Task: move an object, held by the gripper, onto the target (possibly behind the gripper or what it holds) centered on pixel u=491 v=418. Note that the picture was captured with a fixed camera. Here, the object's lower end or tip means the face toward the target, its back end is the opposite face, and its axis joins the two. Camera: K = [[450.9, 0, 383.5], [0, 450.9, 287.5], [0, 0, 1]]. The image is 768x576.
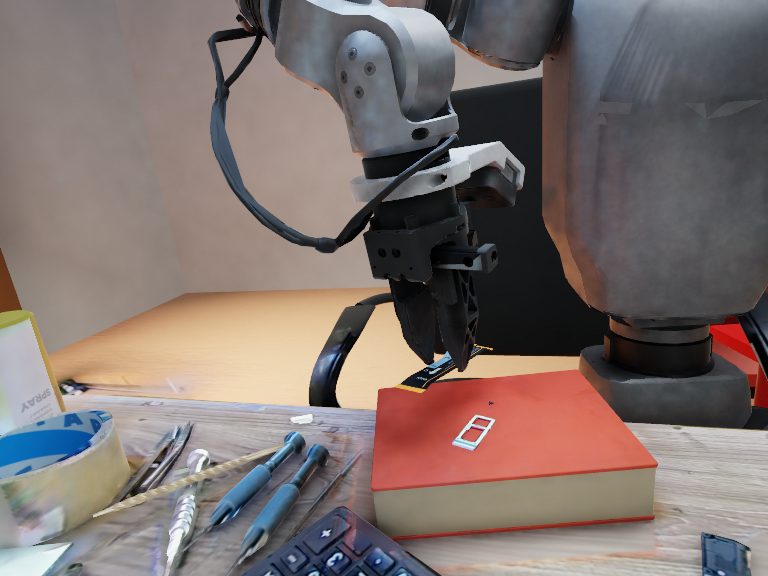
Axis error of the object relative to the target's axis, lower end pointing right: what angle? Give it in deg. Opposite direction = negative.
-2
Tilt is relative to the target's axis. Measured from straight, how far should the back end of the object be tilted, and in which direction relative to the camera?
5°, toward the camera
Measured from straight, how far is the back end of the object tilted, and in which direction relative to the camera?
5°, away from the camera
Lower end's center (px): x=449, y=365
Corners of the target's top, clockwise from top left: x=376, y=387, x=578, y=368, x=663, y=464, x=369, y=489
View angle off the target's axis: 57 deg
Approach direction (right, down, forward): [0.11, 0.96, 0.27]
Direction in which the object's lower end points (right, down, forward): [0.06, 0.98, 0.20]
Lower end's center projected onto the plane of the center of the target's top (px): x=453, y=419
